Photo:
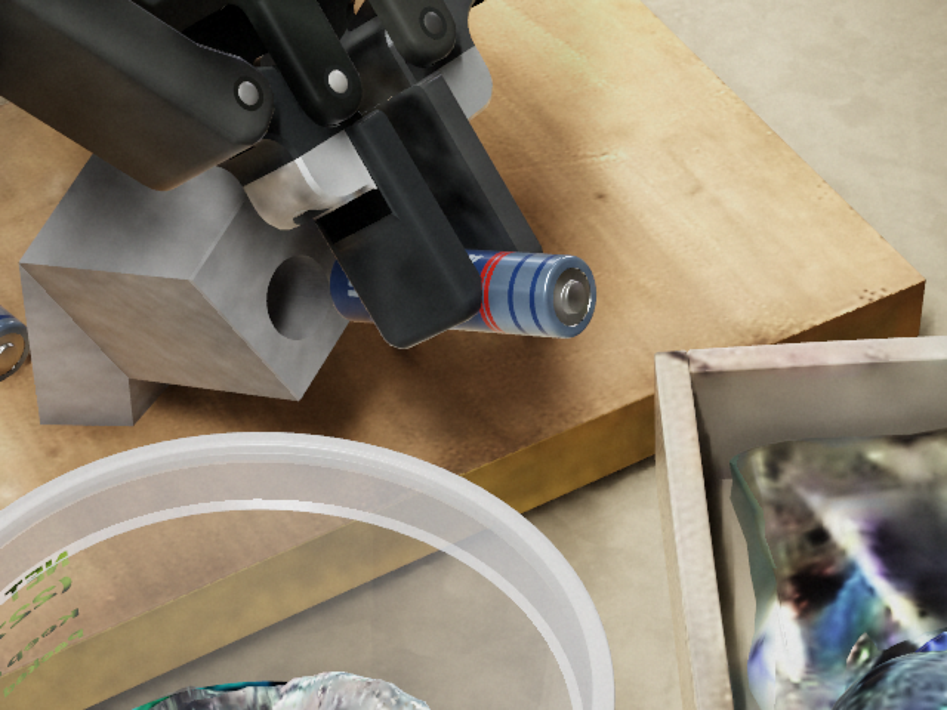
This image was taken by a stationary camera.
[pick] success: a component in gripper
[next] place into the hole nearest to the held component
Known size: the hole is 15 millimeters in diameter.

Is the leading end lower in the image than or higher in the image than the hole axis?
higher
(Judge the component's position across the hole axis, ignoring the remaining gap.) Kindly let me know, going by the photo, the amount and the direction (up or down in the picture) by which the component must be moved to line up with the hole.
Down, 3.7 mm
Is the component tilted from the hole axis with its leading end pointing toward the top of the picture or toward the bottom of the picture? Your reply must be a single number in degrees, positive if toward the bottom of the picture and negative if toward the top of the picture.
1.3
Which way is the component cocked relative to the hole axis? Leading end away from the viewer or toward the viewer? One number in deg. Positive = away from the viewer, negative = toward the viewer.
-3.4
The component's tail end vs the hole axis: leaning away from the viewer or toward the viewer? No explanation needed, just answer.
away
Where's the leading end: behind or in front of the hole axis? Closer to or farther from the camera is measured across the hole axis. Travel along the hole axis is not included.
behind
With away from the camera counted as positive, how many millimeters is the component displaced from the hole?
3.2 mm
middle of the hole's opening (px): [298, 297]
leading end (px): [354, 282]
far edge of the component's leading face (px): [381, 285]
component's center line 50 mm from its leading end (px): [575, 297]
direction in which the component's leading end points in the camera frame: [-0.75, -0.06, 0.66]
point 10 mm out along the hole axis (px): [337, 301]
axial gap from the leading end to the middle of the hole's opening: 10.5 mm
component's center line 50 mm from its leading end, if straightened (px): [563, 302]
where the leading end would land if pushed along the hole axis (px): [313, 278]
